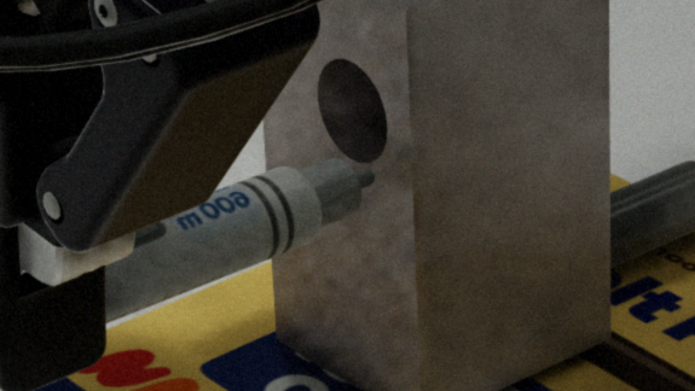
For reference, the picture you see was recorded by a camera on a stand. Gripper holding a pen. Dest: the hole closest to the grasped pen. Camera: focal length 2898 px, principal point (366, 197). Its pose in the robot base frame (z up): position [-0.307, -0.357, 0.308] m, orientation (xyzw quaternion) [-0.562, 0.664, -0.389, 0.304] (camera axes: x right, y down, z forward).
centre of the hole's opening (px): (352, 111)
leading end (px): (372, 175)
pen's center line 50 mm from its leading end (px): (167, 253)
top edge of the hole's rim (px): (332, 60)
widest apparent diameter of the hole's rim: 109 px
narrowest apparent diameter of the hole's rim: 62 px
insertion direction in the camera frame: [0.77, -0.31, 0.56]
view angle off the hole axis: 55°
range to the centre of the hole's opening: 56.5 cm
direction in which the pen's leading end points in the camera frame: [0.76, -0.29, 0.58]
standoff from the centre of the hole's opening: 1.6 mm
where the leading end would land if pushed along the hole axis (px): (379, 172)
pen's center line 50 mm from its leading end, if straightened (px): (165, 256)
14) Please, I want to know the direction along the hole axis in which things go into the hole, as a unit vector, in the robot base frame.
[0.49, -0.87, 0.00]
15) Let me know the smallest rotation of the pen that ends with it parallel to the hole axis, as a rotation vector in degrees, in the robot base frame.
[-1, -1, -1]
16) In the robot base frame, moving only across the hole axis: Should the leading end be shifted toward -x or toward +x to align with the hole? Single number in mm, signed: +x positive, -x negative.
7.7
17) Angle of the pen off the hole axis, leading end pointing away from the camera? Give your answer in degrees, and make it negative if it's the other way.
2
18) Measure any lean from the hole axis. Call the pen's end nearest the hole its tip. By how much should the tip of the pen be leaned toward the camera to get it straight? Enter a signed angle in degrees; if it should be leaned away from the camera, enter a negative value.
2°
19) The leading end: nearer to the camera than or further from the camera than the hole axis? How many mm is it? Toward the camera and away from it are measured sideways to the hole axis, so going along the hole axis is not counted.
nearer, 1.1 mm
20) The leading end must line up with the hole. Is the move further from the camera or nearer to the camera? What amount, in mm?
further, 1.1 mm
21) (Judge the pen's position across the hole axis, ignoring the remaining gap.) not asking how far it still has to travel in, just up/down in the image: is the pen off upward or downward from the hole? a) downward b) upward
a
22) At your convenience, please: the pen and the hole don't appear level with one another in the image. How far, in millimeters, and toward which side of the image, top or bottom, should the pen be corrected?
Toward the top, 13.0 mm
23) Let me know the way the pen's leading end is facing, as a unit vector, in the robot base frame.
[0.50, -0.86, -0.02]
